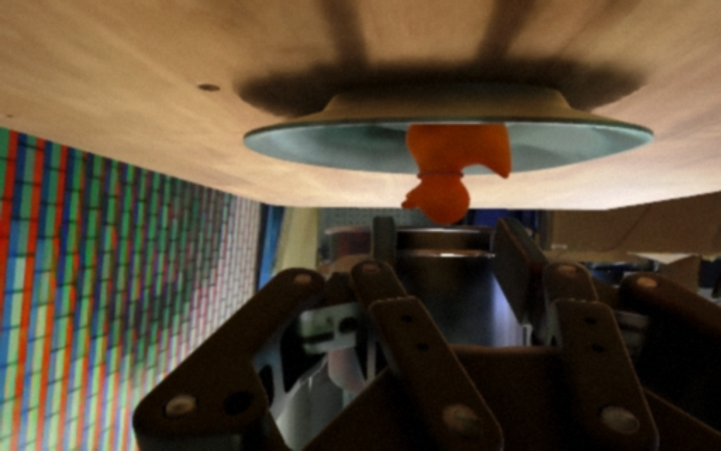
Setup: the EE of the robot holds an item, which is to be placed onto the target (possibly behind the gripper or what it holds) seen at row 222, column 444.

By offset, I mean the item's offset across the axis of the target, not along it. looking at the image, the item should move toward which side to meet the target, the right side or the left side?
the right side

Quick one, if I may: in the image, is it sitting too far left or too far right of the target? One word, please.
left

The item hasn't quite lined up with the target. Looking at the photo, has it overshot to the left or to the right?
It has overshot to the left.
